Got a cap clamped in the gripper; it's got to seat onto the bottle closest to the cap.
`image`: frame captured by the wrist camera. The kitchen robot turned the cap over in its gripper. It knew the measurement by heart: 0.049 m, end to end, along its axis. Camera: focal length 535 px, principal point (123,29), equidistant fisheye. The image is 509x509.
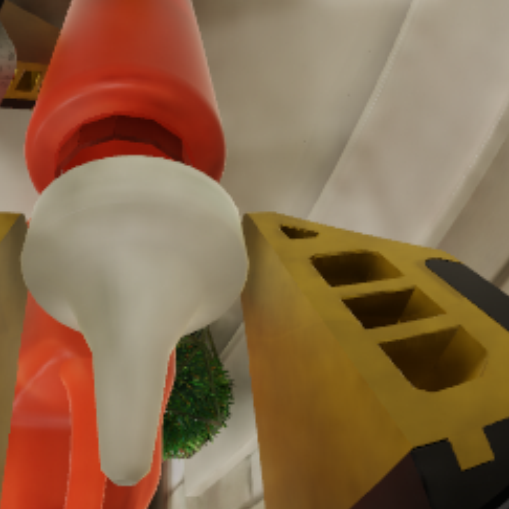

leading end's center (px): (135,235)
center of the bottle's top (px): (123,193)
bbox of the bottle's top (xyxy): [52, 136, 193, 241]
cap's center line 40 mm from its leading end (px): (127,423)
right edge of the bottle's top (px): (193,194)
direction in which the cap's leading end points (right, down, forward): [0.04, -0.38, 0.92]
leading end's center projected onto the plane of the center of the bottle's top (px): (136,155)
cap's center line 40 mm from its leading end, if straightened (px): (132,424)
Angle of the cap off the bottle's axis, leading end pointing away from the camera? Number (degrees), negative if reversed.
1
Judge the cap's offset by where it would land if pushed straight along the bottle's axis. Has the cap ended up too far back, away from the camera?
No
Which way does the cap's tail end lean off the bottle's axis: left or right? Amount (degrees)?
left, 1°
